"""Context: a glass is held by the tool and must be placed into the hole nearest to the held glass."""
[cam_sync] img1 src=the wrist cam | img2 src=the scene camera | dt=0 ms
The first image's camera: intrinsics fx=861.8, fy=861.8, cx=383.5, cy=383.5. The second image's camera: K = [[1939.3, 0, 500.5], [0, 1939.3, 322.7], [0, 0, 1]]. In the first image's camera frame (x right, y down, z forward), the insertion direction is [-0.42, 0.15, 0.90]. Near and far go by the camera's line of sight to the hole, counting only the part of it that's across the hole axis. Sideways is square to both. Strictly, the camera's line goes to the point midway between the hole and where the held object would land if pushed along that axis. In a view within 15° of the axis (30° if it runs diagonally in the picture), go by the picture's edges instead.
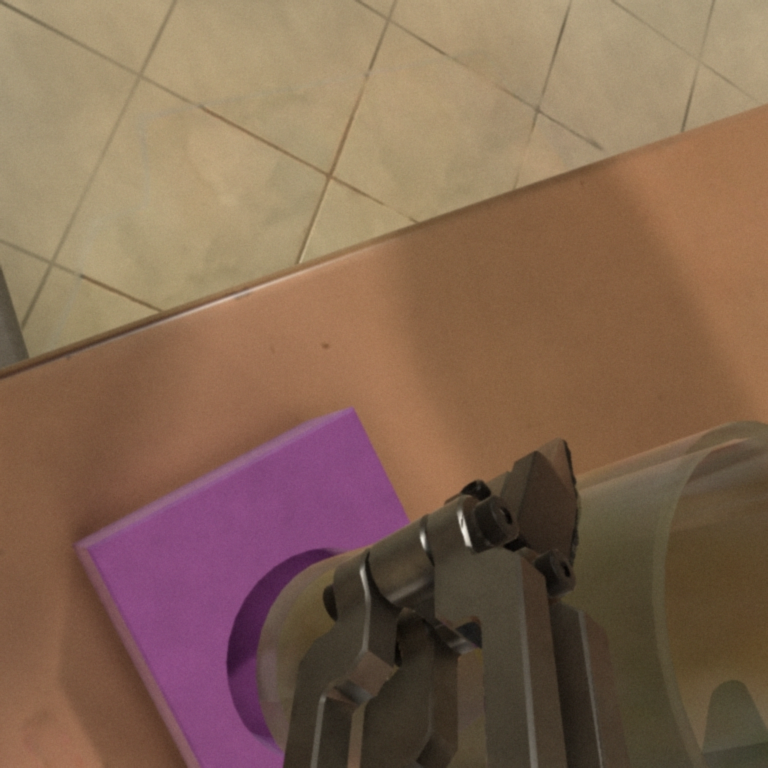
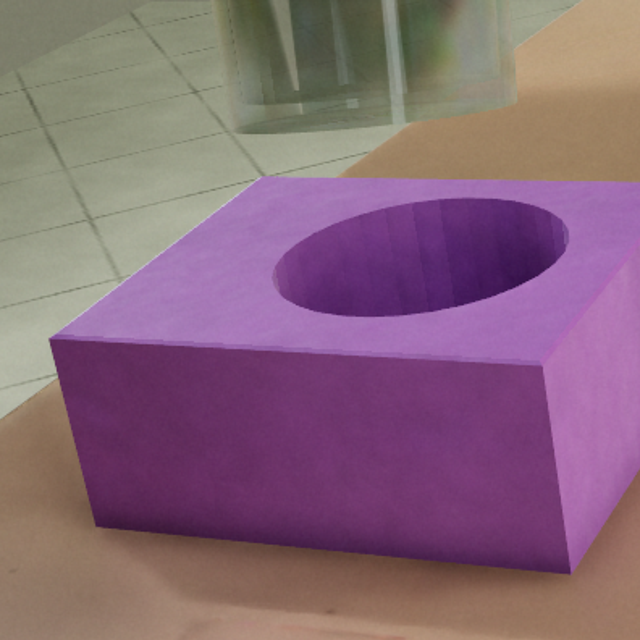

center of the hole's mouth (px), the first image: (329, 653)
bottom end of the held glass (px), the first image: (355, 666)
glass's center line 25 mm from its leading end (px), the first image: (406, 662)
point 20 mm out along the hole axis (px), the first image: (353, 662)
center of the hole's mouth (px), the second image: (420, 253)
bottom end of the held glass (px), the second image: (374, 115)
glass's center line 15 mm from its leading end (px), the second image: (366, 45)
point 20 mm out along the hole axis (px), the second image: (407, 169)
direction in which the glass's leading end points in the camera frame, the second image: [0.10, 0.98, 0.18]
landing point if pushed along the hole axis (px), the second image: (398, 260)
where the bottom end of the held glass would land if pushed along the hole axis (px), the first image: (314, 650)

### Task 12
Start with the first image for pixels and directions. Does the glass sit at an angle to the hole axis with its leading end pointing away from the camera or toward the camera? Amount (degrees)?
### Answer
6° toward

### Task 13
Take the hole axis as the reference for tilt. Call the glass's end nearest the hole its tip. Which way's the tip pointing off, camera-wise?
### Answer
Toward the camera.

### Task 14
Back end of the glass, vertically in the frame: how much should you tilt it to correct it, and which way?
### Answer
12°, down

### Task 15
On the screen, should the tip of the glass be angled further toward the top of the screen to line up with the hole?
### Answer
Yes

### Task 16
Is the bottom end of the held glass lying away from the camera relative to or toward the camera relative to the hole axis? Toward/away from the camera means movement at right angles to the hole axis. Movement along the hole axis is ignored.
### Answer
toward

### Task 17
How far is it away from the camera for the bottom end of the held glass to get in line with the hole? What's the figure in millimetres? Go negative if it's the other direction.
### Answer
+5.3

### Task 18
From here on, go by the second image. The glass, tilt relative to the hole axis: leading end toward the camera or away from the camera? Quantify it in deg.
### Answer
13° toward
